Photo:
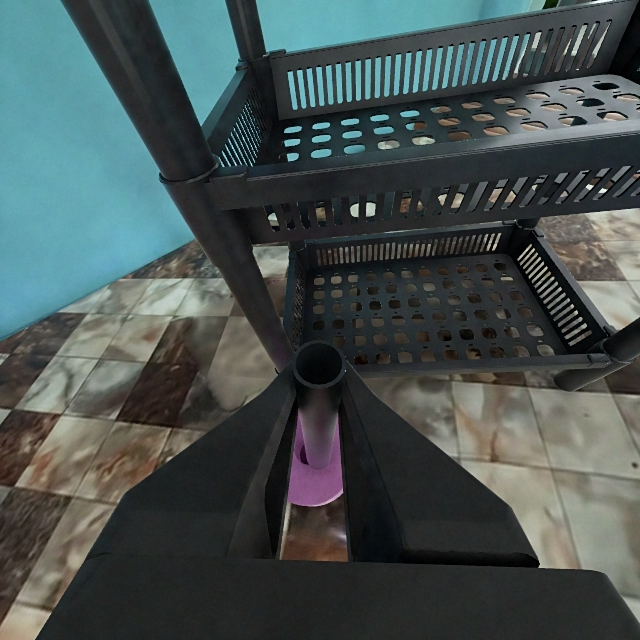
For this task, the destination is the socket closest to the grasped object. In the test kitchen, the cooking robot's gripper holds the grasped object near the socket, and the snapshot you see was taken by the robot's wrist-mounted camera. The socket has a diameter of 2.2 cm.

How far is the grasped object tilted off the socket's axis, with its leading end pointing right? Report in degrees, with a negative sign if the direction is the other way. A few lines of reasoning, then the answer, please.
Leading end at (318, 456)
50 mm back along its center line: (318, 438)
If it were straight, that would be at (308, 443)
The difference has a component of 10.2 px right
At about 1.68 px/mm, that's 10.2 / 1.68 = 6.1 mm
Its tail end leans asin(6.1 / 50) = 7° that way, so its leading end points left
Answer: -7
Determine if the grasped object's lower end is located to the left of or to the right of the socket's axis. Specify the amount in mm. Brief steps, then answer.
Leading end at (318, 456), socket at (308, 448)
Gap along the axis ≈ 4.0 mm
Pushed straight in, it lands at (319, 457)
Its miss has a component of 11.0 px right
Scale that way ≈ 1.31 px/mm
Offset = 11.0 / 1.31 = 8.4 mm
Answer: right, 8.4 mm
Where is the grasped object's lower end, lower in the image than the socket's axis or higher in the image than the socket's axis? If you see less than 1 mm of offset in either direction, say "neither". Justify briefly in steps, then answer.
Leading end at (318, 456), socket at (308, 448)
Gap along the axis ≈ 4.0 mm
Pushed straight in, it lands at (319, 457)
Its miss has a component of 9.3 px toward the bottom of the picture
Scale that way ≈ 1.45 px/mm
Offset = 9.3 / 1.45 = 6.4 mm
Answer: lower
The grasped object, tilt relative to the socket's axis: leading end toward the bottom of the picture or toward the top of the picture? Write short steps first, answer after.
Leading end at (318, 456)
50 mm back along its center line: (318, 438)
If it were straight, that would be at (308, 443)
The difference has a component of 4.3 px toward the top of the picture
At about 1.83 px/mm, that's 4.3 / 1.83 = 2.3 mm
Its tail end leans asin(2.3 / 50) = 3° that way, so its leading end points toward the bottom of the picture
Answer: down
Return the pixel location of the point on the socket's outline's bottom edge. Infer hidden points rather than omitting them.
(308, 464)
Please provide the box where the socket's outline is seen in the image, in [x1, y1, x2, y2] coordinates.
[294, 433, 322, 464]
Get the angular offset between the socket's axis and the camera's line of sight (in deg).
13 deg
